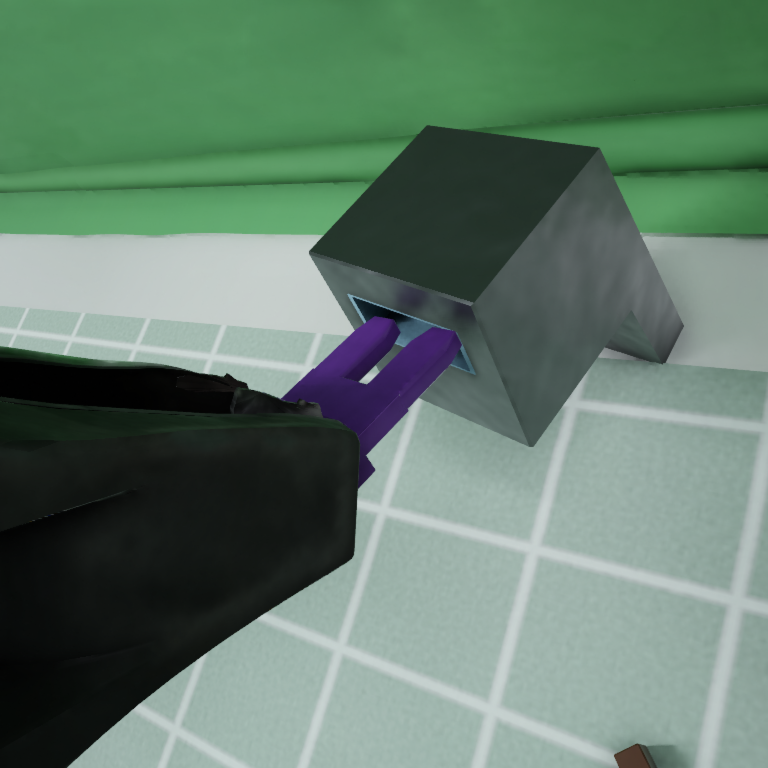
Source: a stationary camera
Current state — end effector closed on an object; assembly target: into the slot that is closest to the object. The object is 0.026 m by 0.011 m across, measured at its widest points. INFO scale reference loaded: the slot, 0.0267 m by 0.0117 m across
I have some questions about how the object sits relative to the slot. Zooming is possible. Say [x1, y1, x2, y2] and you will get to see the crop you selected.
[240, 150, 570, 480]
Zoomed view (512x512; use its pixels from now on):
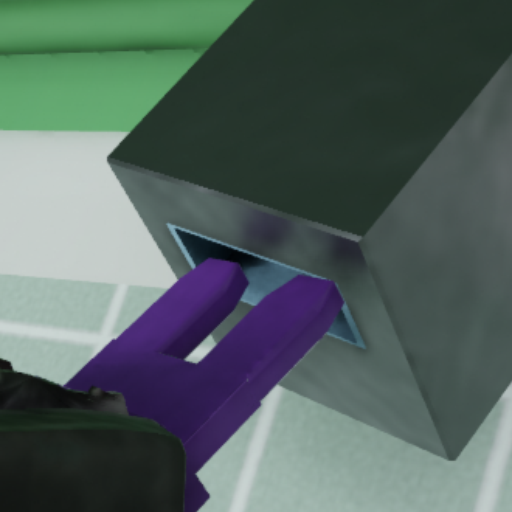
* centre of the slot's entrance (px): (262, 284)
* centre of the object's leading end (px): (276, 277)
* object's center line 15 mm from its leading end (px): (191, 360)
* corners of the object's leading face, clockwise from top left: (208, 253), (338, 276), (352, 304), (222, 277)
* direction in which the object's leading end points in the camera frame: [0.66, -0.66, 0.36]

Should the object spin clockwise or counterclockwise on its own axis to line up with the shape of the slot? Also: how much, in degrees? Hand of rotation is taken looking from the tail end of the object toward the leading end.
12° clockwise

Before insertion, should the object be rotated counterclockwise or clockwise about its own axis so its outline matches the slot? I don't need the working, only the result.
clockwise

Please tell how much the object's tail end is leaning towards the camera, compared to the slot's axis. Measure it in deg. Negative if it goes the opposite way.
+3

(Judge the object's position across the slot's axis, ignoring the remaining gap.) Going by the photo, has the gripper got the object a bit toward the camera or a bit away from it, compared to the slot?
A bit toward the camera, 9.7 mm.

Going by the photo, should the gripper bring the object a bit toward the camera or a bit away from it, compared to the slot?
A bit away from the camera, 9.7 mm.

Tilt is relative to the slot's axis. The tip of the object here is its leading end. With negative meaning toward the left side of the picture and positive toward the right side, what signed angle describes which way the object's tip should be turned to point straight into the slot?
-5°

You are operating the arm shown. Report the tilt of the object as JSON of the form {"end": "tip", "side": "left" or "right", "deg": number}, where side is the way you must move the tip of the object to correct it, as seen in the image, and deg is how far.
{"end": "tip", "side": "left", "deg": 5}
